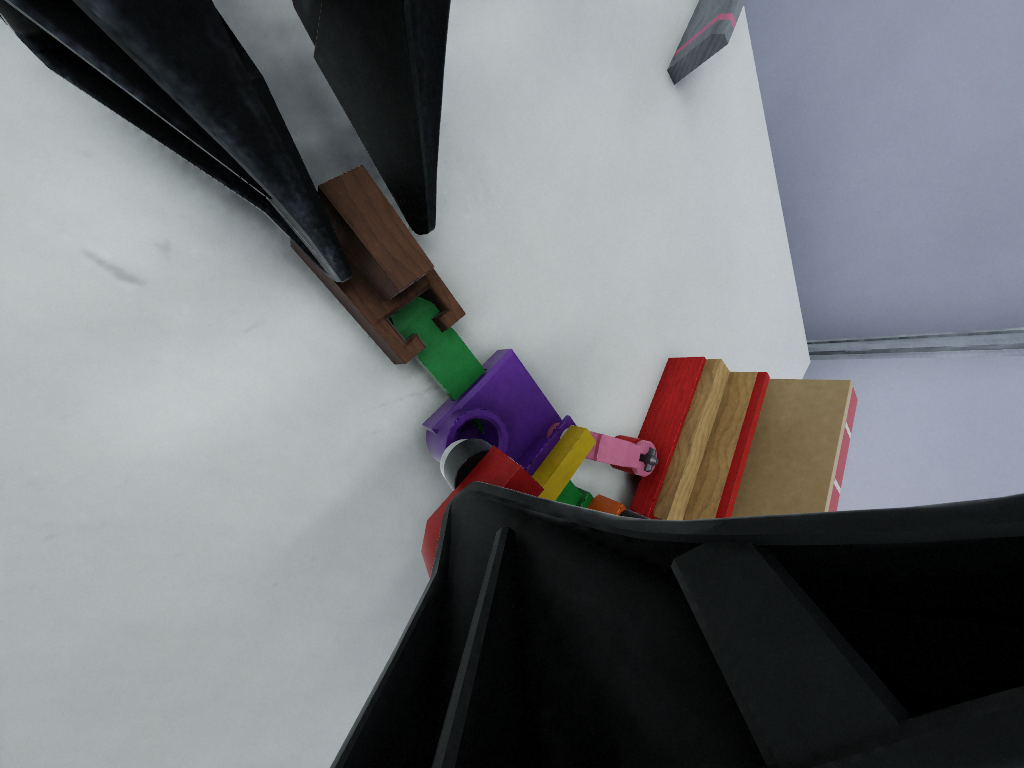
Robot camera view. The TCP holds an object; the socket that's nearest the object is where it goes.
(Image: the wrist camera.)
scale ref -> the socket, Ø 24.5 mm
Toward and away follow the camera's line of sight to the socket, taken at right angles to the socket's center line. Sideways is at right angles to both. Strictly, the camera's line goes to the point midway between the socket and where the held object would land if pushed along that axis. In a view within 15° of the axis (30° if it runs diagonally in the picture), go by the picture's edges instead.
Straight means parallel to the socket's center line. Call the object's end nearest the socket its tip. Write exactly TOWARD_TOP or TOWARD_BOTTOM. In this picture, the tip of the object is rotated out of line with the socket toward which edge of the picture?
TOWARD_TOP
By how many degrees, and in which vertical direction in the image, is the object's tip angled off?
8° up
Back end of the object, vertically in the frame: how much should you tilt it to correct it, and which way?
8°, up
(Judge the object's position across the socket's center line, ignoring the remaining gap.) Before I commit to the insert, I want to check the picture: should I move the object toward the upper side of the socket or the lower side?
Move it toward the upper side in the picture.
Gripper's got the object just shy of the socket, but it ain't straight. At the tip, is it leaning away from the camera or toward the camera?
Away
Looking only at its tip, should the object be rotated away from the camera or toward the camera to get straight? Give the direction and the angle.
Toward the camera, 3°
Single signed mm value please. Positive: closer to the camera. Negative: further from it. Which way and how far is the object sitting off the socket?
6.5
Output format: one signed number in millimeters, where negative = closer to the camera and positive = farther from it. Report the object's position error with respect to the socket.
-6.5
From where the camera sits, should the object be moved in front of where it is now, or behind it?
behind
